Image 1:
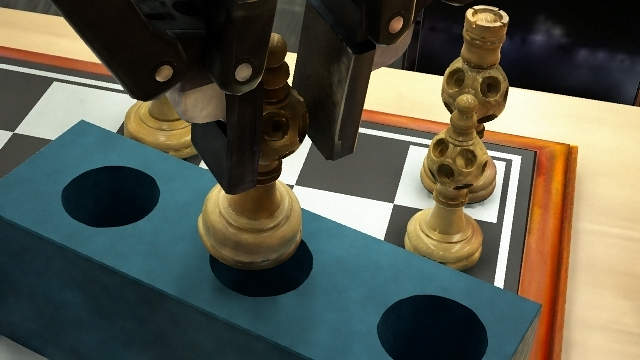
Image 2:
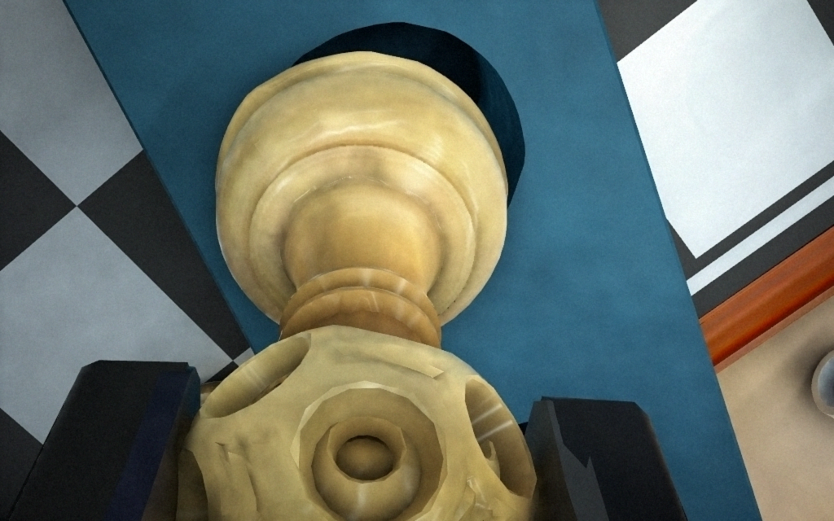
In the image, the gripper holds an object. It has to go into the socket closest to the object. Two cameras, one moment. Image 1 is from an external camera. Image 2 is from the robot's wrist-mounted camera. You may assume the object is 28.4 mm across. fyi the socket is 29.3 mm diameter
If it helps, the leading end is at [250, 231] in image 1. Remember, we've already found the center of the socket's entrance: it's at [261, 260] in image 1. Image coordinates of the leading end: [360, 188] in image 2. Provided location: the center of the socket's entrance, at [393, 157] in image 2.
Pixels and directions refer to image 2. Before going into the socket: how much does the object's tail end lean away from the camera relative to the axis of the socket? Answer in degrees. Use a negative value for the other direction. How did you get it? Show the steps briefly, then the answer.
Leading end at [360, 188]
30 mm back along its center line: [354, 375]
If it were straight, that would be at [369, 318]
The difference has a component of 58.0 px farther from the camera
At about 12.66 px/mm, that's 58.0 / 12.66 = 4.6 mm
Its tail end leans asin(4.6 / 30) = 9° that way, so its leading end points closer to the camera
So: 9
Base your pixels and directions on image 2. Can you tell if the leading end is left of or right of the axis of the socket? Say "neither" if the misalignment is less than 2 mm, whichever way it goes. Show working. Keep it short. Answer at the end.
Leading end at [360, 188], socket at [393, 157]
Gap along the axis ≈ 12.6 mm
Pushed straight in, it lands at [358, 154]
Its miss has a component of 33.8 px left
Scale that way ≈ 8.93 px/mm
Offset = 33.8 / 8.93 = 3.8 mm
So: Left
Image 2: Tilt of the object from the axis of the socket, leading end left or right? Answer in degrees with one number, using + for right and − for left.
3
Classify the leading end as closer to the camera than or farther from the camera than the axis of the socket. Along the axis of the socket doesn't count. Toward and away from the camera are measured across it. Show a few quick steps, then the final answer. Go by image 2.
Image 2: leading end at [360, 188], socket at [393, 157]
Image 1: leading end at [250, 231], socket at [261, 260]
Let g be the gap along the axis, d the offset away from image 2's camera, and s the offset to the right in image 2
s ≈ -3.8 mm
In image 2 it looks 2.4 mm out along the axis: 0.27 g + 0.96 d + 0.06 s = 2.4
In image 1 it looks 7.9 mm out along the axis: 0.74 g - 0.5 d + 0.46 s = 7.9
Solving: g = 12.5 mm, d = -0.8 mm
So: Closer
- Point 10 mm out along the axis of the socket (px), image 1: [262, 233]
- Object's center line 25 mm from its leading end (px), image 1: [256, 168]
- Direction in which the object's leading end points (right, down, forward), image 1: [-0.12, 0.68, 0.72]
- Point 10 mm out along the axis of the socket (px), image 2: [398, 183]
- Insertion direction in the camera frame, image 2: [-0.07, -0.37, 0.93]
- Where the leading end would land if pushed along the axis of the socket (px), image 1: [249, 265]
